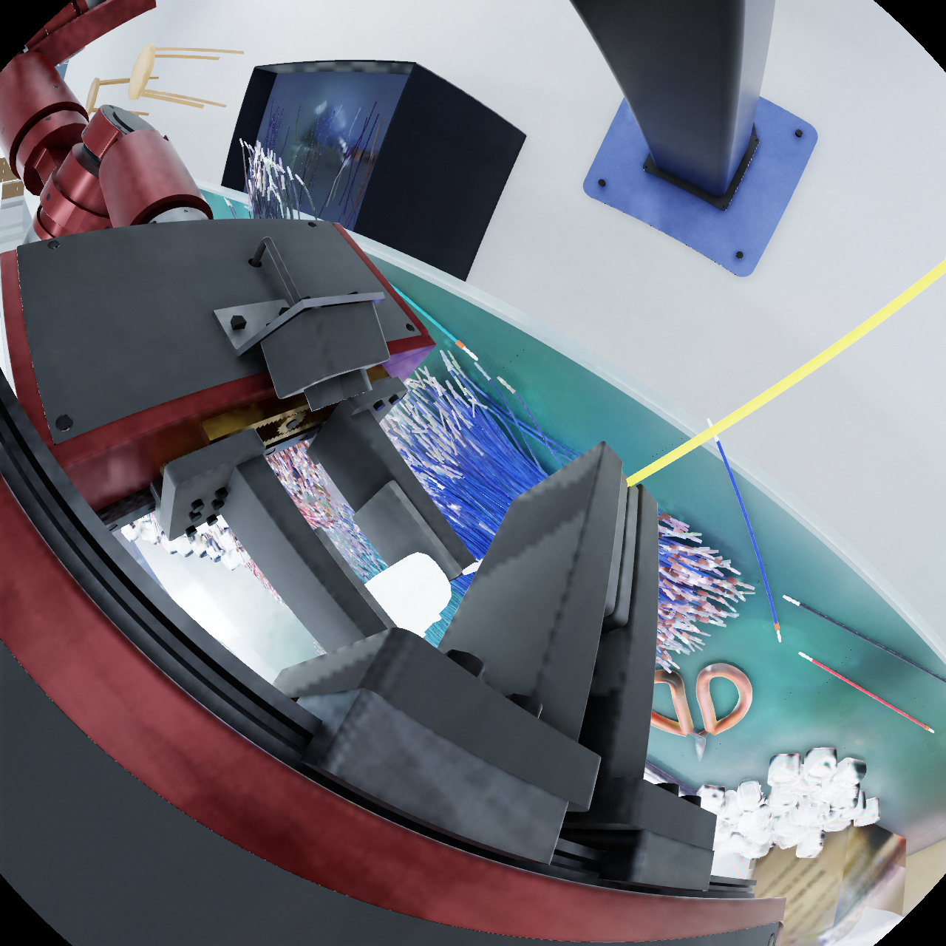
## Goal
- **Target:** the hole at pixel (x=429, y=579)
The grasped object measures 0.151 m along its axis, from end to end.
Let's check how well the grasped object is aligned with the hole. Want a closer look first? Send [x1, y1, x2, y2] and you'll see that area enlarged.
[400, 540, 500, 640]
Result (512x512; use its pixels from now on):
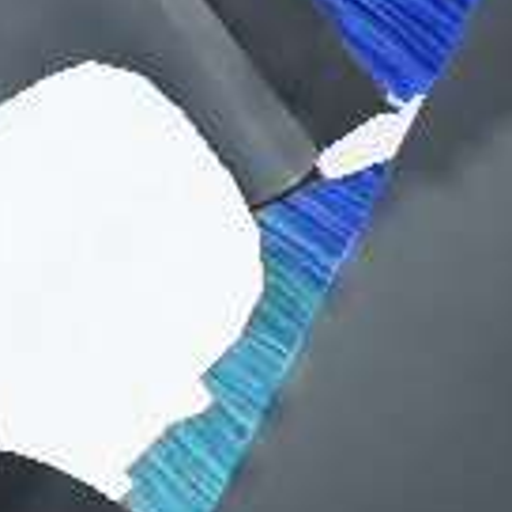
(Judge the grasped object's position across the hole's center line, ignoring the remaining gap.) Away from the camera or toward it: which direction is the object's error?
Away from the camera.
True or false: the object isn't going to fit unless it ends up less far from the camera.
True
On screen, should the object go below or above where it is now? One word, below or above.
above
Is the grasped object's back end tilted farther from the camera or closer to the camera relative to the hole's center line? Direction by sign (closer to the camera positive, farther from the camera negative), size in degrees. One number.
1
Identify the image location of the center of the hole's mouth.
[153, 200]
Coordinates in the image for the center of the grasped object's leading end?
[328, 165]
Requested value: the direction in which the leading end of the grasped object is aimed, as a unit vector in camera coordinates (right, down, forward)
[-0.62, 0.47, 0.63]
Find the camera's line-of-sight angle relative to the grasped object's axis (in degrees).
43
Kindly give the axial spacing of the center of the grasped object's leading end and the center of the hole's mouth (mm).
12.7
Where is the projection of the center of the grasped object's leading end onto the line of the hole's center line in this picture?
[282, 133]
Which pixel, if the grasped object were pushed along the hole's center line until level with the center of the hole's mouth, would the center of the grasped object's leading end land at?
[197, 229]
